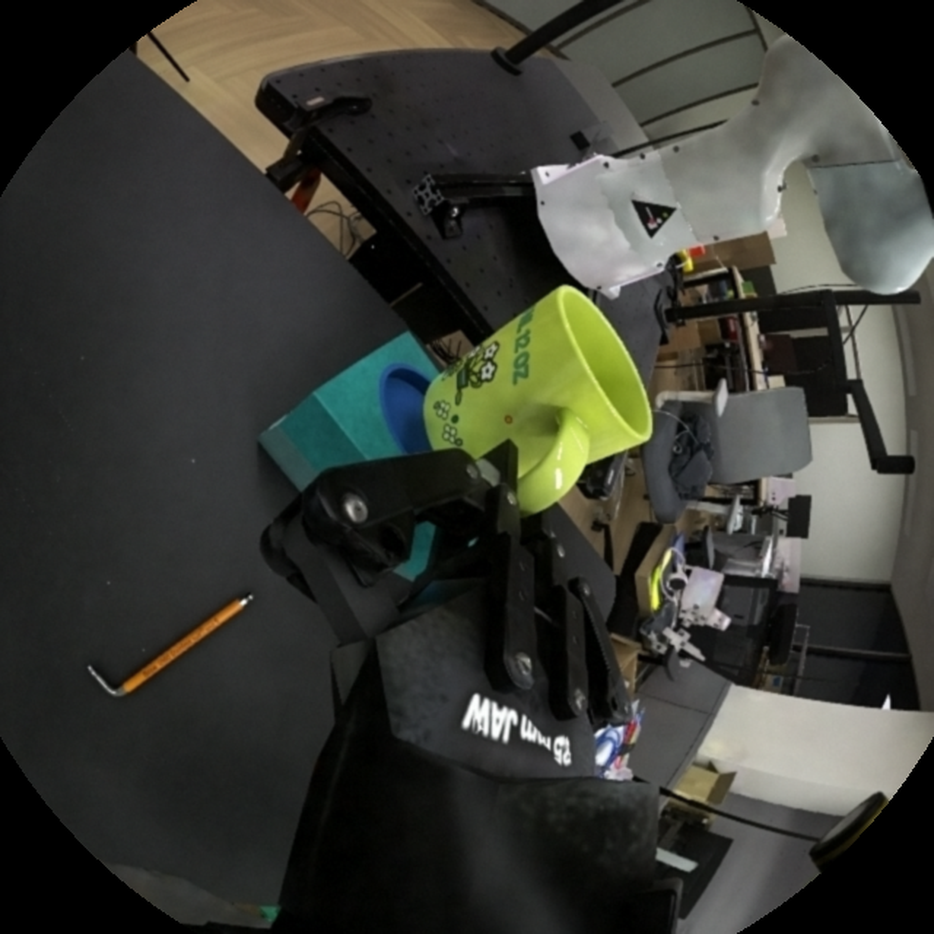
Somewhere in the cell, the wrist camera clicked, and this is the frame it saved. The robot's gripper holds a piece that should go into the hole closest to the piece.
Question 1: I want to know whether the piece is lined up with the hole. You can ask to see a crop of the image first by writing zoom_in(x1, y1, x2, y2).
zoom_in(300, 240, 700, 640)
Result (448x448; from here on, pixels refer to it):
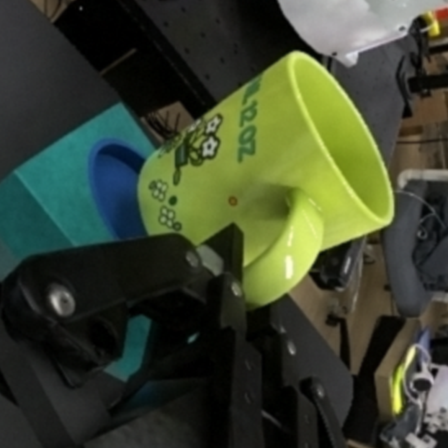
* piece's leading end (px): (197, 216)
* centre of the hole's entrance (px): (147, 208)
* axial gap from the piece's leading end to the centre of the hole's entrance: 23.8 mm
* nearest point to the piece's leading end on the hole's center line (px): (180, 188)
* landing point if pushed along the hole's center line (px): (163, 235)

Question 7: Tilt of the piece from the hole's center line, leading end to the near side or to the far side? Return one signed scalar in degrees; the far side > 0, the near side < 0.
16.5

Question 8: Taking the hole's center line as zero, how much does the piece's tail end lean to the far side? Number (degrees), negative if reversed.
-16.5

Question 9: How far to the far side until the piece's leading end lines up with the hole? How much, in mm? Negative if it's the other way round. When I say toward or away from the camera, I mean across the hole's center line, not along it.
-0.3
